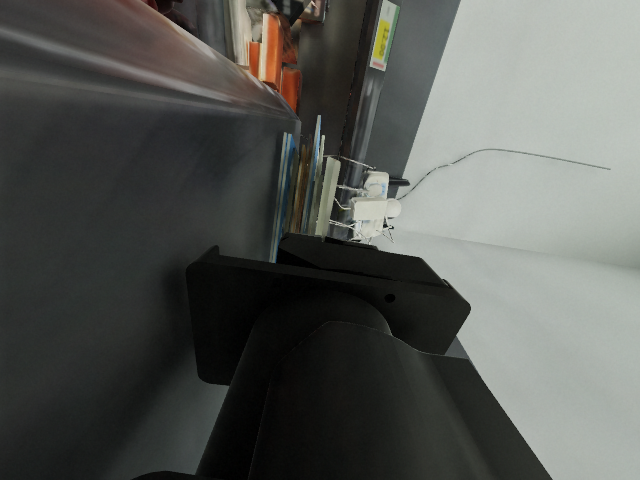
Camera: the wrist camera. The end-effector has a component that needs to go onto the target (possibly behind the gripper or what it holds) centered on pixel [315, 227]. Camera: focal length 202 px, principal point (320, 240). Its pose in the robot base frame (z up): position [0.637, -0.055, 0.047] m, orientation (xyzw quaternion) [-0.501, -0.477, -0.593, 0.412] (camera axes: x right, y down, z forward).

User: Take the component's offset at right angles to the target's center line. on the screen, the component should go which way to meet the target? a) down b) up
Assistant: a
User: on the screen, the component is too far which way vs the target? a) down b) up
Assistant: b
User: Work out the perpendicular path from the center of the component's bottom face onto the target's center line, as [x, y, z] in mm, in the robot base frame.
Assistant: [16.9, -0.9, 0.0]
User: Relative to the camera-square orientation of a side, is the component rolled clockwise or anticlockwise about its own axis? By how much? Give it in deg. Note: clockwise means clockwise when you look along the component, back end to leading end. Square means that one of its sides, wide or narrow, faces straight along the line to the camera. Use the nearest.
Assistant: 16° anticlockwise
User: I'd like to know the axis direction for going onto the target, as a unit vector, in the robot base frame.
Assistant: [0.00, 0.00, -1.00]
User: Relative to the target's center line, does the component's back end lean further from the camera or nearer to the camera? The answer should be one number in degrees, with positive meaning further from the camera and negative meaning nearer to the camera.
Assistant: +1
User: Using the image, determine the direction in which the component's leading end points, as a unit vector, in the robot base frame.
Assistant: [0.00, -0.01, -1.00]
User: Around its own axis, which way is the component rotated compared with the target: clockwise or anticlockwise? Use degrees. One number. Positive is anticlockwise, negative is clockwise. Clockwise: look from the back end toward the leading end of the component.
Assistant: +17
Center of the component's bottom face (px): (320, 215)
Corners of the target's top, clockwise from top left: (324, 174), (307, 284), (310, 256), (320, 194)
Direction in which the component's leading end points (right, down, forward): [-0.99, -0.15, -0.05]
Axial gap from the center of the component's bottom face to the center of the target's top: 3.8 mm
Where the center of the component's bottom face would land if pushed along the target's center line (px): (317, 214)
